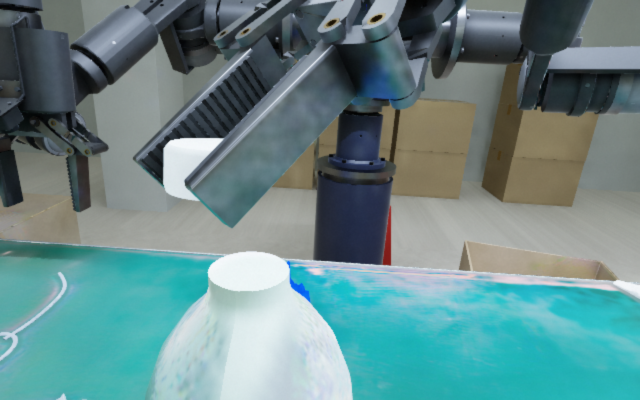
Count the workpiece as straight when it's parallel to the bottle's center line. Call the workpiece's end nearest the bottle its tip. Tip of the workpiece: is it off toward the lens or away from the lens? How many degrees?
Toward the lens, 2°
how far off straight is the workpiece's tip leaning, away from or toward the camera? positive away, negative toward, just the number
-2°
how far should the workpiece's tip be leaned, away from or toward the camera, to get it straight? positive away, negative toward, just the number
+2°
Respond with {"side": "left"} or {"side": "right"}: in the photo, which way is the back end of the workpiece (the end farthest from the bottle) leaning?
{"side": "right"}
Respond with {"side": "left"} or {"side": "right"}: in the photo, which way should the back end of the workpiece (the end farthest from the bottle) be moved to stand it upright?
{"side": "left"}
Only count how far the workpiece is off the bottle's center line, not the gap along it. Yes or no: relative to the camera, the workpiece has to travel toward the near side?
Yes
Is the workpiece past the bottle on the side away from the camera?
Yes
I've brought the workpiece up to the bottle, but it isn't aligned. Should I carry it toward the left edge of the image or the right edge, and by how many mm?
The right edge, 12 mm
